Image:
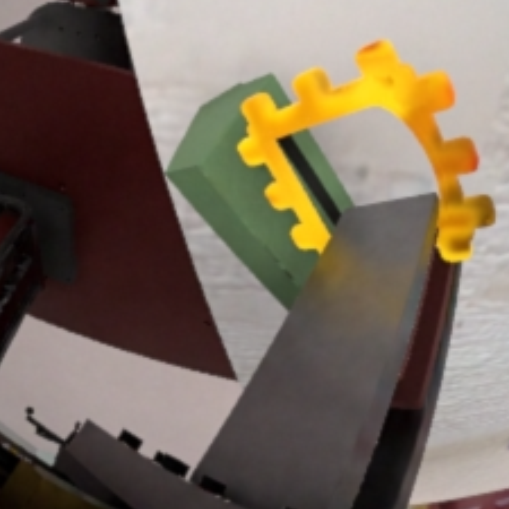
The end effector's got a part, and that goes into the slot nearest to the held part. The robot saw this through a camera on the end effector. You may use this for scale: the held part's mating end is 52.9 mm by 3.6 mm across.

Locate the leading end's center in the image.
(271, 198)
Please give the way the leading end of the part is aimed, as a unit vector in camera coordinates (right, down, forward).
[-0.75, 0.19, 0.64]
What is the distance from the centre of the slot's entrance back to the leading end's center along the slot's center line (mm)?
8.7 mm
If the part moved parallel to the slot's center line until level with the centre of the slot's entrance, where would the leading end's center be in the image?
(247, 201)
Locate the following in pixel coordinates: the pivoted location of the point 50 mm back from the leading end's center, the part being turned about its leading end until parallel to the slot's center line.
(460, 172)
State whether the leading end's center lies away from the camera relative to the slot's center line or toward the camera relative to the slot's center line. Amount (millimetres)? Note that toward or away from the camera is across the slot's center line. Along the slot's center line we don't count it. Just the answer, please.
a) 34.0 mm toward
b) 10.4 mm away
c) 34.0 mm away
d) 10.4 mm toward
a
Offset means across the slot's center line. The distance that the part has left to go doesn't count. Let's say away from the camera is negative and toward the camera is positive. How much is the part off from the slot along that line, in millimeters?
+34.0 mm
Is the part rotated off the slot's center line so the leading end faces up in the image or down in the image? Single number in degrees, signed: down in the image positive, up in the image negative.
+4
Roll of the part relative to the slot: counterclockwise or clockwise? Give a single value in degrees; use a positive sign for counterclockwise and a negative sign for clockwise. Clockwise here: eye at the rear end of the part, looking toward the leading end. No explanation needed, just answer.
-9
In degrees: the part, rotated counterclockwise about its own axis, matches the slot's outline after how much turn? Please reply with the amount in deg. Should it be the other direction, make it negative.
+9
